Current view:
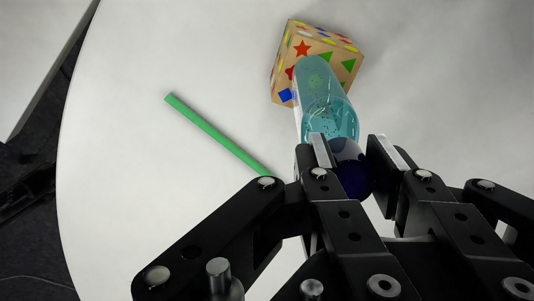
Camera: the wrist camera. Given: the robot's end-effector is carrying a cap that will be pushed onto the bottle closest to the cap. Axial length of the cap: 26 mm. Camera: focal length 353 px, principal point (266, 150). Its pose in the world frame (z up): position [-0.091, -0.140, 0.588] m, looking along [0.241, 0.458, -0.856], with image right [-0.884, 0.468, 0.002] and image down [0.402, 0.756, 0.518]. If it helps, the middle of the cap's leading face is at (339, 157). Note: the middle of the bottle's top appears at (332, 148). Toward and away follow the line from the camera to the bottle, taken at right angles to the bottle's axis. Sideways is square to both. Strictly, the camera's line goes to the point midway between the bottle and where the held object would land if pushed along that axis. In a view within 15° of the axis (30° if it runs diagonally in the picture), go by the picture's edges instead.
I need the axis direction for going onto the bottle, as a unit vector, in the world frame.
[0.00, 0.00, -1.00]
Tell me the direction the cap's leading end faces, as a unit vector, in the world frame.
[0.02, 0.12, -0.99]
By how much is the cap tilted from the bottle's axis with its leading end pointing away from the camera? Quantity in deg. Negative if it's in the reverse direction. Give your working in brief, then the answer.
Leading end at (339, 157)
20 mm back along its center line: (346, 176)
If it were straight, that would be at (347, 181)
The difference has a component of 4.3 px closer to the camera
At about 1.78 px/mm, that's 4.3 / 1.78 = 2.4 mm
Its tail end leans asin(2.4 / 20) = 7° that way, so its leading end points farther from the camera
Answer: 7
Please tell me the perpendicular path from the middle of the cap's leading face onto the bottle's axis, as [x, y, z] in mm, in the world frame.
[2.0, -0.4, 0.0]
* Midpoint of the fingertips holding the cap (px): (341, 155)
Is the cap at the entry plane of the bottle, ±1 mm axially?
No
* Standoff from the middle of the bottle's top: 9.4 mm
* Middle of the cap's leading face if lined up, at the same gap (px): (335, 158)
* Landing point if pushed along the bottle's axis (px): (336, 147)
